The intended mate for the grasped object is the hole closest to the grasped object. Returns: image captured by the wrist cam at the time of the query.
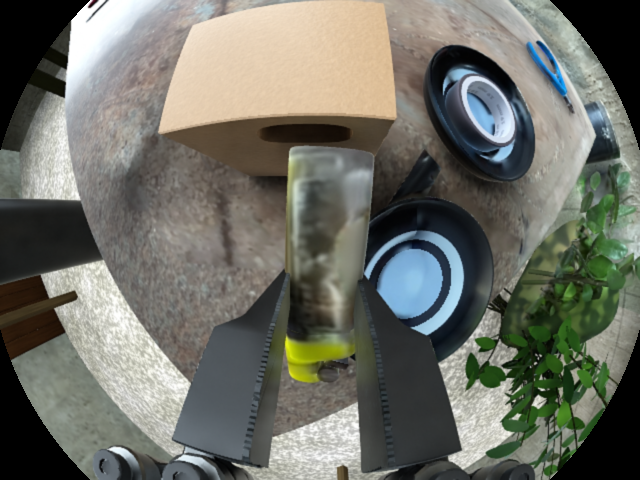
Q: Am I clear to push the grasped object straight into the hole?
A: No. Tilt the grasped object's rear end 8° toward the viewer, pivoting on its leading end. Shift the grasped object 8.0 mm to the left and 1.6 mm toward the viewer. Then guide it straight in.
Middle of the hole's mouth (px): [303, 134]
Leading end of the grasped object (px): [330, 148]
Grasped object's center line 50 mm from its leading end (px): [322, 306]
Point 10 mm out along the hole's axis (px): [301, 167]
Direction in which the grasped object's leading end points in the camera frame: [0.05, -0.97, -0.23]
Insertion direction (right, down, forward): [0.05, -1.00, -0.09]
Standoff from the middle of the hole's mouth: 3.5 mm
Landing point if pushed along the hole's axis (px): [331, 137]
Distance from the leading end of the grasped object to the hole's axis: 8.1 mm
